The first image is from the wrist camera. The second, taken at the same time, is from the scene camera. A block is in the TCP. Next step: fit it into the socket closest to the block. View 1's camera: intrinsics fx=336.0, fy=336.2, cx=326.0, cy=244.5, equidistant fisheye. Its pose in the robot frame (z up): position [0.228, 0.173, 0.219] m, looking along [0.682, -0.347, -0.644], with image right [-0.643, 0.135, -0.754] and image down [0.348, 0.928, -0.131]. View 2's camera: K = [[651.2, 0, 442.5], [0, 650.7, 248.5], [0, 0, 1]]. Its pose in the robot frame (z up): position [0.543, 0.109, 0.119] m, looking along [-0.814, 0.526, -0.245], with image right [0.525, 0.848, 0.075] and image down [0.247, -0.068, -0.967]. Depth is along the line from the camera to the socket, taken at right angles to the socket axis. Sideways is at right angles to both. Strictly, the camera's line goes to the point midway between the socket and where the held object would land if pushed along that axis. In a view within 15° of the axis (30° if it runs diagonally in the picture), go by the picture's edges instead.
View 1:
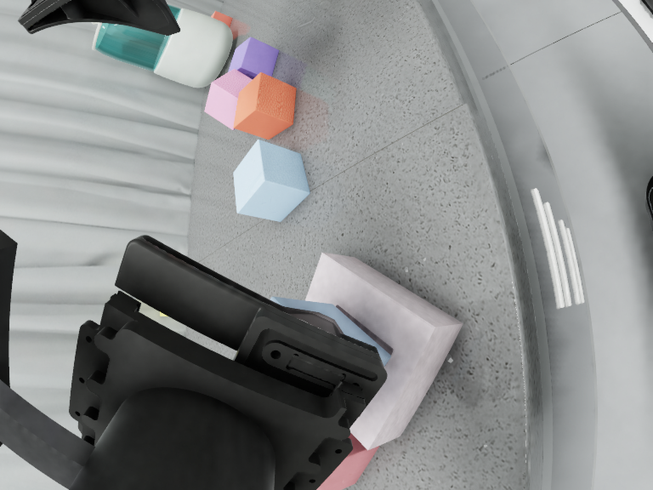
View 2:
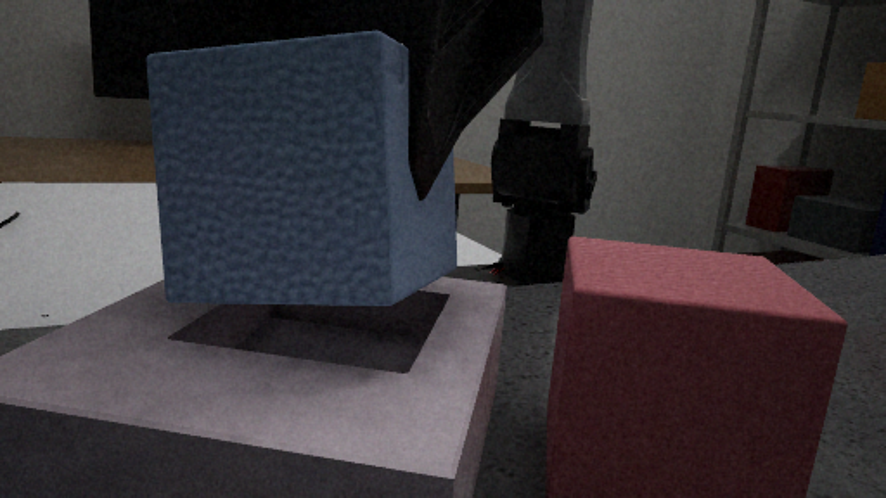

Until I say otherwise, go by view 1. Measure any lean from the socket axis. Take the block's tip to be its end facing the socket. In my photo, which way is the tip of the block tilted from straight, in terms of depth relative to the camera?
Away from the camera

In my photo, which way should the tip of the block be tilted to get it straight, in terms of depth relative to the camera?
Toward the camera

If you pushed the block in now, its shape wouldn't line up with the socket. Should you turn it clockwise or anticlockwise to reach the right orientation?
Turn it anticlockwise.

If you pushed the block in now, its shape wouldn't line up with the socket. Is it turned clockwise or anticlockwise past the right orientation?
It's turned clockwise past it.
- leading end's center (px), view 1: (339, 361)
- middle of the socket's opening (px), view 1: (347, 360)
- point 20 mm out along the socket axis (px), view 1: (325, 363)
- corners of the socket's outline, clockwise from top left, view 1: (336, 303), (393, 349), (359, 417), (311, 368)
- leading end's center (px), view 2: (328, 284)
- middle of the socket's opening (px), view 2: (327, 313)
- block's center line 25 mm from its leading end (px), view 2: (323, 187)
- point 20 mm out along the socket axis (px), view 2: (329, 239)
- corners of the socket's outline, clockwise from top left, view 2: (164, 338), (272, 271), (450, 294), (407, 374)
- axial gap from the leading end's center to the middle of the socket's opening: 8 mm
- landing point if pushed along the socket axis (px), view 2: (327, 313)
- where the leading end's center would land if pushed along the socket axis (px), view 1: (347, 360)
